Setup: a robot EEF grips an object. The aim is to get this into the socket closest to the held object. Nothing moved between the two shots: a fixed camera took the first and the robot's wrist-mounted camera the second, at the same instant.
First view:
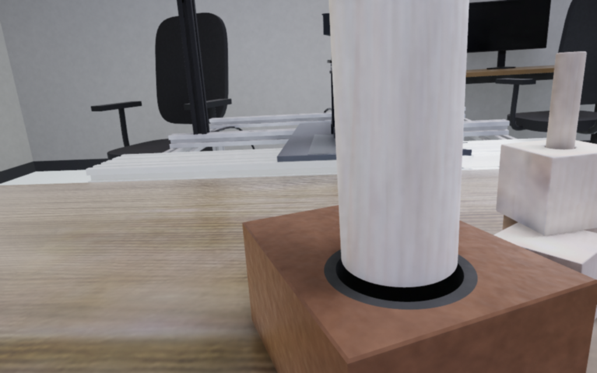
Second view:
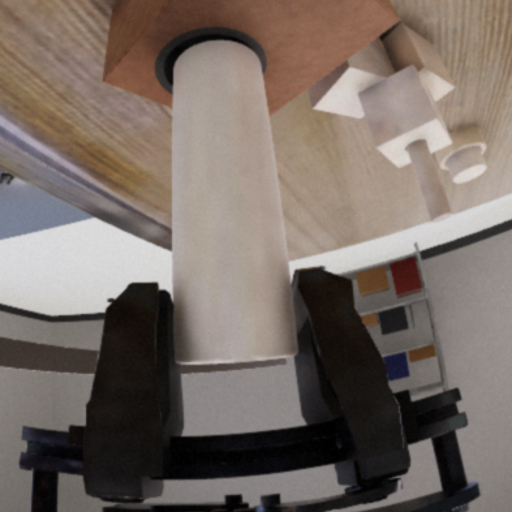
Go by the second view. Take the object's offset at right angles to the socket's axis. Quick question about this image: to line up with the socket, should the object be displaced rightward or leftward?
It should be displaced leftward.

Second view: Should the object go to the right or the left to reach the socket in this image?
The left

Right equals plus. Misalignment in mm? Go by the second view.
2 mm

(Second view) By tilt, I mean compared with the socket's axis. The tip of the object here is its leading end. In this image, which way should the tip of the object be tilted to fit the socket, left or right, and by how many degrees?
Left, 2 degrees
